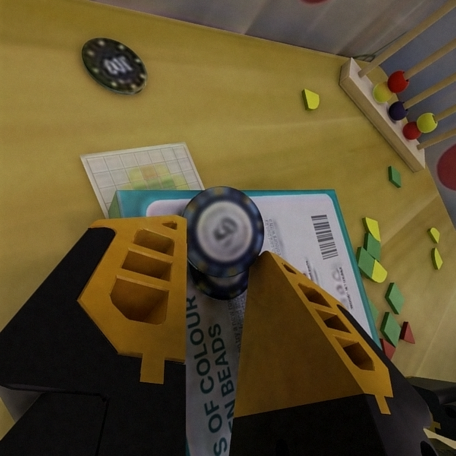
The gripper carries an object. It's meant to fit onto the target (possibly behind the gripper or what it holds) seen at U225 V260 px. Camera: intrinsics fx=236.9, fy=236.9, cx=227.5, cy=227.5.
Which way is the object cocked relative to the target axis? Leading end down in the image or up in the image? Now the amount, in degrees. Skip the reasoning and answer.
Up, 8°
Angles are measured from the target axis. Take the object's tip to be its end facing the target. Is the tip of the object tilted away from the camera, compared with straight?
Yes
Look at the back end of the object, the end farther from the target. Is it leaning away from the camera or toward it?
Toward it
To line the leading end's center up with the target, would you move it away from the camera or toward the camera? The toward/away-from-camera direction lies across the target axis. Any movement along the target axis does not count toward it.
Away
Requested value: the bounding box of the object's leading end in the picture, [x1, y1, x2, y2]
[178, 187, 261, 276]
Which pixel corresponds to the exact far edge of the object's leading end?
(260, 221)
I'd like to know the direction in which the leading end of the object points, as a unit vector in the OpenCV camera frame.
[-0.39, 0.05, 0.92]
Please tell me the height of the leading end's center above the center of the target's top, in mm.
17.1 mm
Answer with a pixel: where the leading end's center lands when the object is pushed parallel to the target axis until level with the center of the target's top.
(205, 239)
